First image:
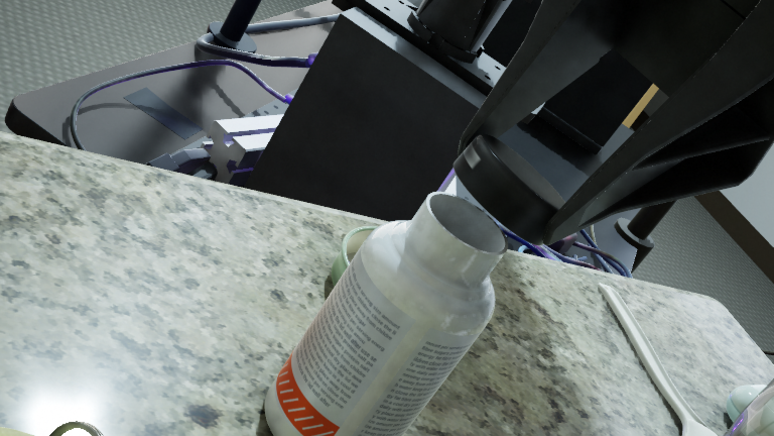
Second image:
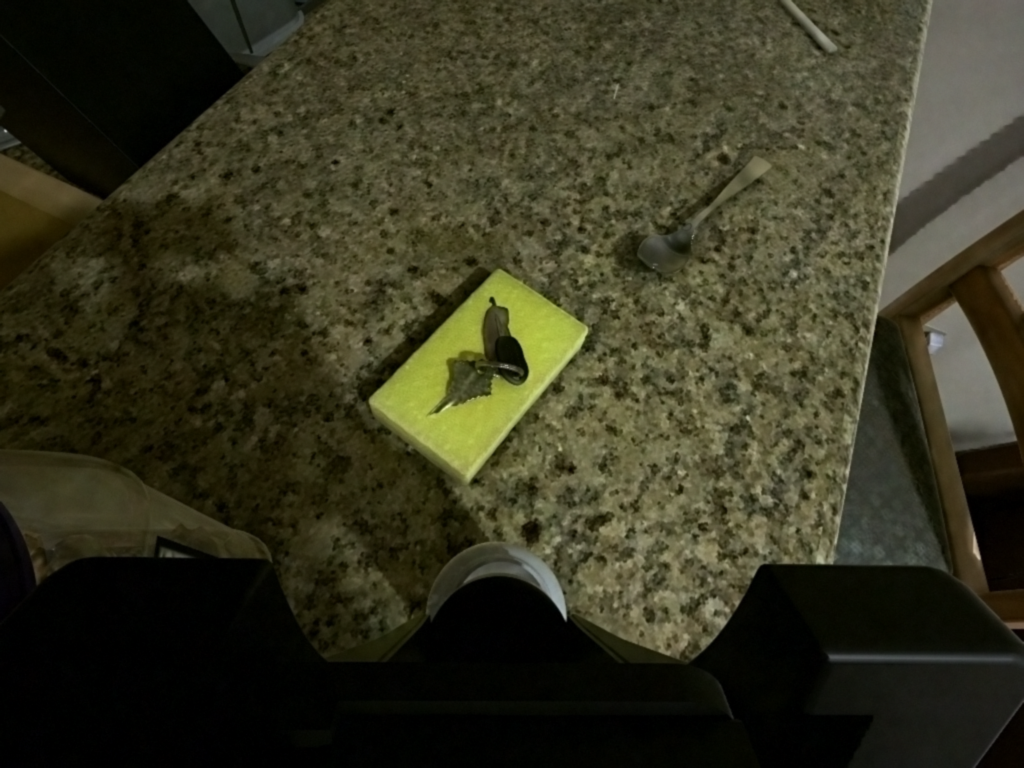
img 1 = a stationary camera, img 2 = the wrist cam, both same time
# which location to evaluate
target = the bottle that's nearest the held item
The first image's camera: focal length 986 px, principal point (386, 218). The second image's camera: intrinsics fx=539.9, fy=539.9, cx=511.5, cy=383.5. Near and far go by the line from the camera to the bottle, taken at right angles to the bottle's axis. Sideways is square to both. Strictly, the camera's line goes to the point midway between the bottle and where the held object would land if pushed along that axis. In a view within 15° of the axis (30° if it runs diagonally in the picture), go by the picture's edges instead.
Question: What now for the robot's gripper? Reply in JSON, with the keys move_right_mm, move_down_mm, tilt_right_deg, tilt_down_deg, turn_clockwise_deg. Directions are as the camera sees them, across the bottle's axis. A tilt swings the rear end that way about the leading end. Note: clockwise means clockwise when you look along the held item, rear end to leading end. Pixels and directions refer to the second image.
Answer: {"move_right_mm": 1.2, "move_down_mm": -9.9, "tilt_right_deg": 4, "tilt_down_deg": -12, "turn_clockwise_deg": 0}
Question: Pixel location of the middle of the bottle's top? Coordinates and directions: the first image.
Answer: (467, 222)
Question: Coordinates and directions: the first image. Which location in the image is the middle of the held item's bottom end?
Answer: (497, 203)
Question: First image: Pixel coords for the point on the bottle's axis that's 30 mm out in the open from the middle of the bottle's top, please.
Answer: (517, 151)
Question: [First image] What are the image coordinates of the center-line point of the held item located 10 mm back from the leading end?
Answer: (518, 182)
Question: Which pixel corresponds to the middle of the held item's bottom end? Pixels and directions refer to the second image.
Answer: (498, 644)
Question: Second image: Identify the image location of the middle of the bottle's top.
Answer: (501, 609)
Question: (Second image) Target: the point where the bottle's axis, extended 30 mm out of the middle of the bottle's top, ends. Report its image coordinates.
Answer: (508, 603)
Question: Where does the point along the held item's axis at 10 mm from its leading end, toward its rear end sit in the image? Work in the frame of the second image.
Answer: (498, 652)
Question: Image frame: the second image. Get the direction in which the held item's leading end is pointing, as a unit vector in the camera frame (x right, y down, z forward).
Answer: [-0.02, 0.24, 0.97]
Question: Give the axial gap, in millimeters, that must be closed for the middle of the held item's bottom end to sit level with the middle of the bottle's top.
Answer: 8.0 mm
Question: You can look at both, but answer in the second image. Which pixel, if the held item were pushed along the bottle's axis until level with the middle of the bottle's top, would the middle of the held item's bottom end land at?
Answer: (497, 644)
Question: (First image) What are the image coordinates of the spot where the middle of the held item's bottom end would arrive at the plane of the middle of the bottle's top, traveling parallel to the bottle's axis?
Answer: (484, 221)
